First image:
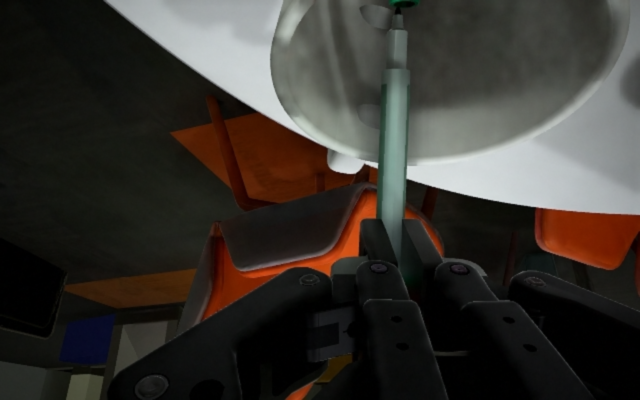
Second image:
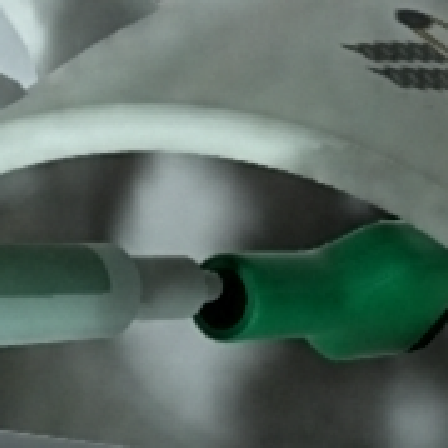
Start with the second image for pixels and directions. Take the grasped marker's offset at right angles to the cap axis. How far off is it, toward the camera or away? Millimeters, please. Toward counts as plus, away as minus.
+1.5 mm

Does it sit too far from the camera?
No.

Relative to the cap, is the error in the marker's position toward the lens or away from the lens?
Toward the lens

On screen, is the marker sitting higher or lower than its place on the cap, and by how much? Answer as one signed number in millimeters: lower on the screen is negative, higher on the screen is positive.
+1.4 mm
